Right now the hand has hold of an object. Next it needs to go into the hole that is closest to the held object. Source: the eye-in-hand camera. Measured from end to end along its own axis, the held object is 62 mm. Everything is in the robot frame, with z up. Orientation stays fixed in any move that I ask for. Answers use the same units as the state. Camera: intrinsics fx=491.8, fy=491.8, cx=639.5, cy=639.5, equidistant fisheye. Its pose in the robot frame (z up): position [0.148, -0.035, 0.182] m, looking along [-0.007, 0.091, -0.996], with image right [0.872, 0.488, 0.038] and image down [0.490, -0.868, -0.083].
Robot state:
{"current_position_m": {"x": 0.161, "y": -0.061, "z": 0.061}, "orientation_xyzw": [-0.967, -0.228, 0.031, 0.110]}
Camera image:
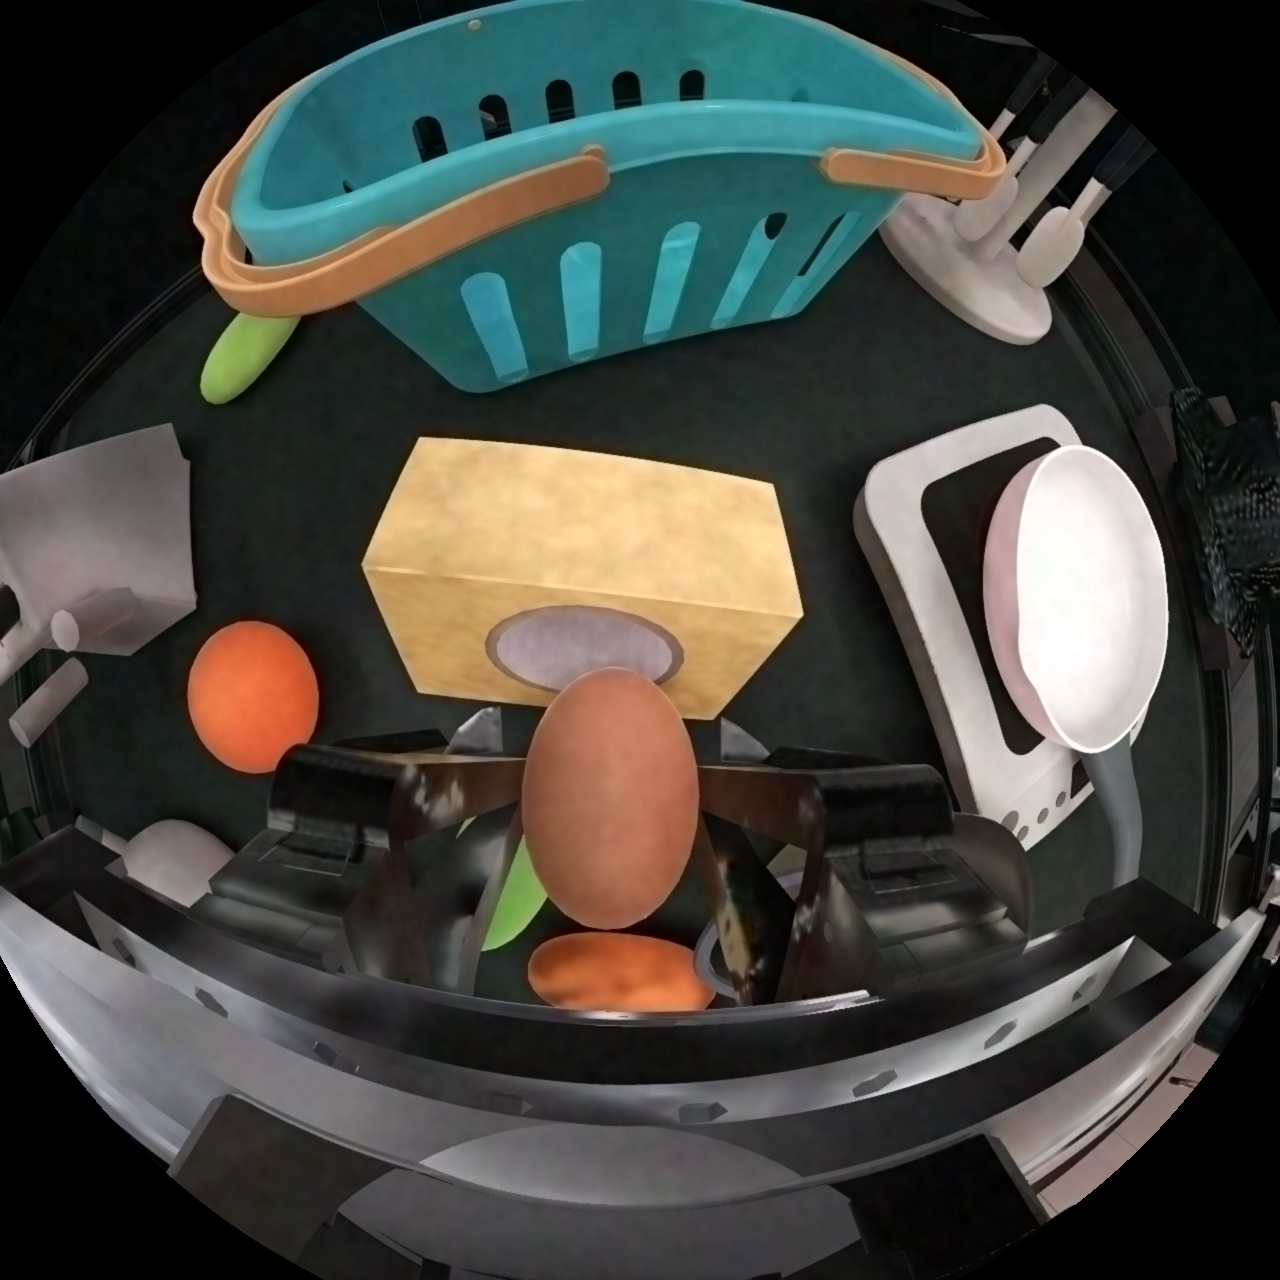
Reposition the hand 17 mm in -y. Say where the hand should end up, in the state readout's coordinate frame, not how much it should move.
{"x": 0.161, "y": -0.078, "z": 0.061}
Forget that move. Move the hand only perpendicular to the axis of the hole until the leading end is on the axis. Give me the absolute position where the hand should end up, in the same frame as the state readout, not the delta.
{"x": 0.154, "y": -0.065, "z": 0.062}
